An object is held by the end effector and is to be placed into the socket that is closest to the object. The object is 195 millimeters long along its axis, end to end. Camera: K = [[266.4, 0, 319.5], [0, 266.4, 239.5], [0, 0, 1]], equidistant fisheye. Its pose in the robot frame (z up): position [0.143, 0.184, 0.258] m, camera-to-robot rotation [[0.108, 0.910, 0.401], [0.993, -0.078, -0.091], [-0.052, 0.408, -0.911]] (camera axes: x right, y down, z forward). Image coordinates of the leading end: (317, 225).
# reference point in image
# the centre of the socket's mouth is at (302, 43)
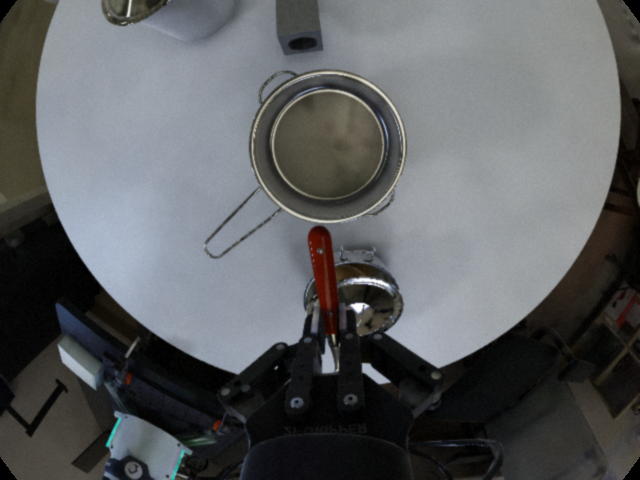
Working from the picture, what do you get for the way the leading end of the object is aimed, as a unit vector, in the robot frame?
[-0.97, -0.06, -0.23]
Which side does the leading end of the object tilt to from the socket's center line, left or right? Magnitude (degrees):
4° left
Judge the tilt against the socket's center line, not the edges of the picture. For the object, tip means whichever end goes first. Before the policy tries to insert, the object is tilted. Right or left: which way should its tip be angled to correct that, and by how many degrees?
Right, 4 degrees
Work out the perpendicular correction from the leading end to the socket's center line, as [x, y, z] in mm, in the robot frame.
[-4.0, 2.0, 12.4]
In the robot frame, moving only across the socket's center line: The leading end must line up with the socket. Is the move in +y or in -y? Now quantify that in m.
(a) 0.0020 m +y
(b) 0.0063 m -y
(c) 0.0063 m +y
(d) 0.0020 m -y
a
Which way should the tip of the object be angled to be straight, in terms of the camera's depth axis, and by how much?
Away from the camera, 4°
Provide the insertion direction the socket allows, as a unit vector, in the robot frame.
[-0.95, 0.00, -0.31]
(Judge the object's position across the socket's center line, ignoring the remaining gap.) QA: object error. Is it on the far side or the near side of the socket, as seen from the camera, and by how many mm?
Far side, 13.1 mm
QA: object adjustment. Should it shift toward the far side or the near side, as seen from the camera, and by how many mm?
Near side, 13.1 mm
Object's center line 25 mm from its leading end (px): (322, 258)
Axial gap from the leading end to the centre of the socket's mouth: 0.1430 m
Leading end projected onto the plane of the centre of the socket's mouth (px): (302, 52)
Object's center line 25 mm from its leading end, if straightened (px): (320, 259)
